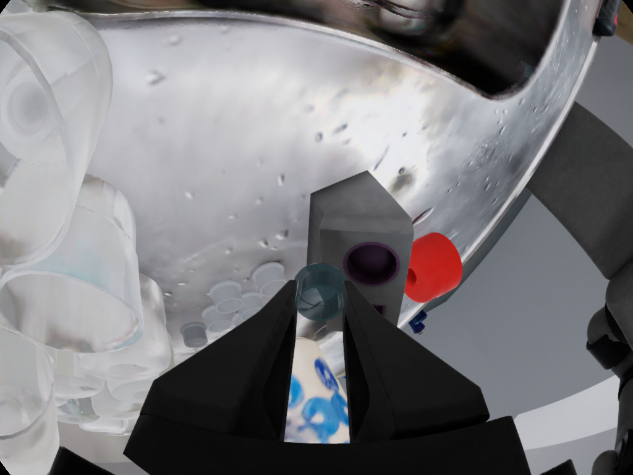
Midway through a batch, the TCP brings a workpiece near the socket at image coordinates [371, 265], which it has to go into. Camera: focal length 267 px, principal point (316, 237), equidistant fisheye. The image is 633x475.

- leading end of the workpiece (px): (320, 284)
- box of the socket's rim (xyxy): [346, 244, 396, 284]
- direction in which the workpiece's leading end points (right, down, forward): [0.03, -0.45, 0.89]
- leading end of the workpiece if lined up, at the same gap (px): (369, 291)
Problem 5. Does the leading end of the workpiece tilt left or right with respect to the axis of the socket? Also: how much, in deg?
left, 10°
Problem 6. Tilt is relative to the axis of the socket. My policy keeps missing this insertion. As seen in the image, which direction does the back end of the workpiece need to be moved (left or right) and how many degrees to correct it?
Left, 10 degrees
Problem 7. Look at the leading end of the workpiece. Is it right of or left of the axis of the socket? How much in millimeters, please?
left, 21.2 mm
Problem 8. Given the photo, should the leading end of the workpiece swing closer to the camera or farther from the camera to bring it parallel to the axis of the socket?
closer
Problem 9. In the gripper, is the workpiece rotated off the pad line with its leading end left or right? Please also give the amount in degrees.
0°
